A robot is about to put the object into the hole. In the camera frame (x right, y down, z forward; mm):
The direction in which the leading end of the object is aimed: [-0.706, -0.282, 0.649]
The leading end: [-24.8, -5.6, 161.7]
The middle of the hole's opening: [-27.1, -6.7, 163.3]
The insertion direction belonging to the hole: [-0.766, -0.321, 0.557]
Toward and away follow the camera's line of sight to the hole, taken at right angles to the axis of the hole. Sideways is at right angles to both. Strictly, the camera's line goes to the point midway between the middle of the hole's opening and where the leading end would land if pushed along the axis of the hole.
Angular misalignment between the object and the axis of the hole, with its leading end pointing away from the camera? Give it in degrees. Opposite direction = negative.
6.7
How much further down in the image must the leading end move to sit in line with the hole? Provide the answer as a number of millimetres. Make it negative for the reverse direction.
0
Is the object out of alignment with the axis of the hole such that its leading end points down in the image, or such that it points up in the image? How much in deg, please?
0.5° down
